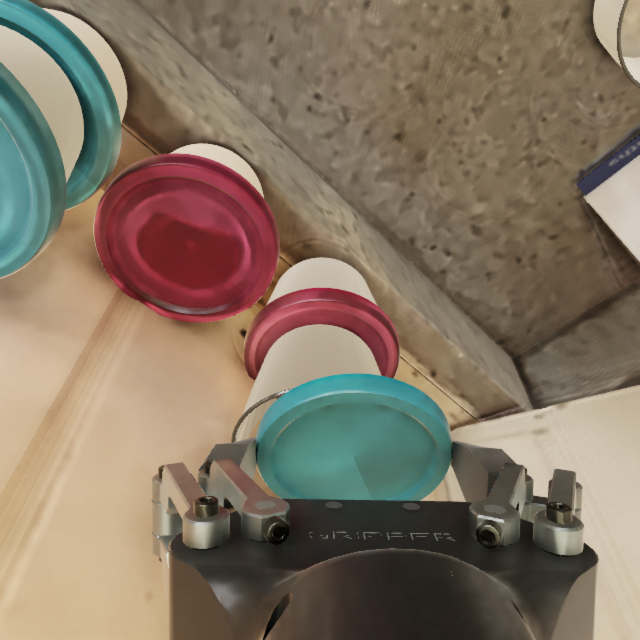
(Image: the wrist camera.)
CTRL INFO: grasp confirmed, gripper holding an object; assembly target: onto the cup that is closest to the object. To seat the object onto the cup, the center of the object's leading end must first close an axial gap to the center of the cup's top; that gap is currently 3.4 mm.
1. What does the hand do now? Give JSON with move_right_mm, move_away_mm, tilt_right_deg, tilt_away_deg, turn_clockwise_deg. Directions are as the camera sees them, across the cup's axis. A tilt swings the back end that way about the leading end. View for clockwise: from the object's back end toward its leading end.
{"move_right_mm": -14.5, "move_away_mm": 7.7, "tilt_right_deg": 0, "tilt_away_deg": 1, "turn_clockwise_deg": 0}
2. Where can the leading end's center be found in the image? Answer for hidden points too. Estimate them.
(352, 445)
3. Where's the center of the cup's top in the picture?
(319, 451)
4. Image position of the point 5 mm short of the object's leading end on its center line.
(353, 454)
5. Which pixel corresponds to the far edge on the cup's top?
(321, 503)
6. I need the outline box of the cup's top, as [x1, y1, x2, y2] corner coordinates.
[231, 387, 407, 503]
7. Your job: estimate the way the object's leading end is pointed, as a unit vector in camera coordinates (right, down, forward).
[0.01, -0.59, 0.81]
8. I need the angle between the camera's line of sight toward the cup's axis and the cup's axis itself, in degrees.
51°
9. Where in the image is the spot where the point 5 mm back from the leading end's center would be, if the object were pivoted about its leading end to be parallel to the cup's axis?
(353, 454)
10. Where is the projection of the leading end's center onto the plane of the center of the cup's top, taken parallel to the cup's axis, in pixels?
(352, 438)
